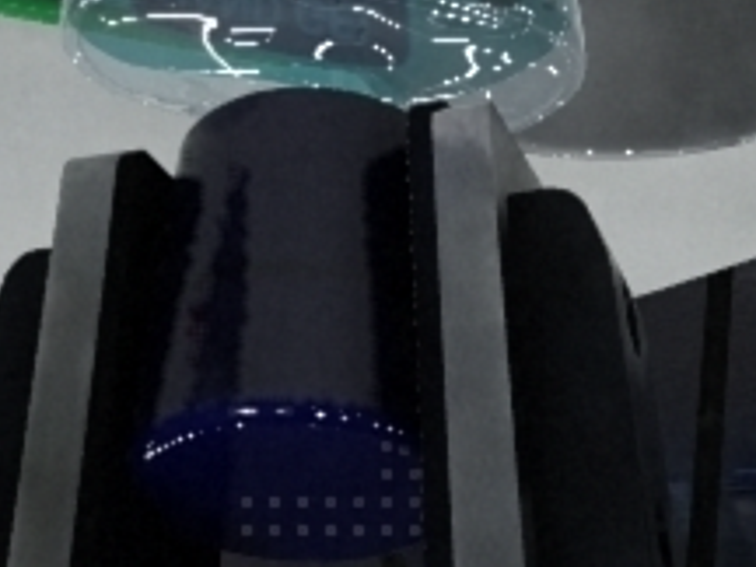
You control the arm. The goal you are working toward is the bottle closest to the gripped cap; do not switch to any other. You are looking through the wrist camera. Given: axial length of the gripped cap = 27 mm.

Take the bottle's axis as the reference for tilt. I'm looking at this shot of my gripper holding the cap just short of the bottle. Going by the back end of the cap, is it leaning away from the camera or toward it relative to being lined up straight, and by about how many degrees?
Toward the camera, 10°

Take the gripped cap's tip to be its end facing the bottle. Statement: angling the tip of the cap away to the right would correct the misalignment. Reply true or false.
false

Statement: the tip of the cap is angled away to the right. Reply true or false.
true

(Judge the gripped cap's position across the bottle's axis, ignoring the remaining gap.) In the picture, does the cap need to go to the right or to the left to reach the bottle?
It needs to go to the right.

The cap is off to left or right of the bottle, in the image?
Left
